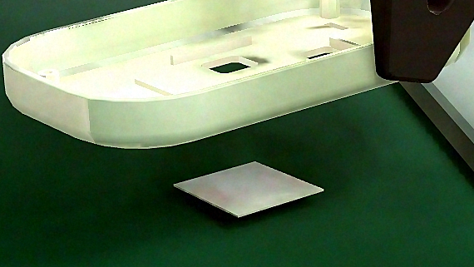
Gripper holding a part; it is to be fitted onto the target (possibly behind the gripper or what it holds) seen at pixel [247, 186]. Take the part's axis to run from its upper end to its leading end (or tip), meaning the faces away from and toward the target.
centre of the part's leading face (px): (242, 78)
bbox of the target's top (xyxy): [172, 159, 323, 216]
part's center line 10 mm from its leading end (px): (240, 32)
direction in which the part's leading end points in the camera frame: [0.05, 0.93, 0.36]
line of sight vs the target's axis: 68°
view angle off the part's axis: 72°
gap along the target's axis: 23 mm
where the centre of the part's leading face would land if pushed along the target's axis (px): (245, 181)
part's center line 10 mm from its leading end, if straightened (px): (241, 32)
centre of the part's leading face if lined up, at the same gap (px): (244, 82)

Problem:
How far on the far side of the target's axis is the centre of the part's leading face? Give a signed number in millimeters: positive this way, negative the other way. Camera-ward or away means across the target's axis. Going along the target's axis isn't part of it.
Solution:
3

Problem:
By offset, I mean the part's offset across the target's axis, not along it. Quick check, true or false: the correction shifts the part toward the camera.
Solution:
True

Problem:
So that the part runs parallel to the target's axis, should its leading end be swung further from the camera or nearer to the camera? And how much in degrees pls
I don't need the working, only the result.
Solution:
1° further

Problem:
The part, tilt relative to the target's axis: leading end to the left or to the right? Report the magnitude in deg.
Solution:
1° right

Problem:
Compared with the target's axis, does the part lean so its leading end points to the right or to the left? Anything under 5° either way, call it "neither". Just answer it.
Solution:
neither
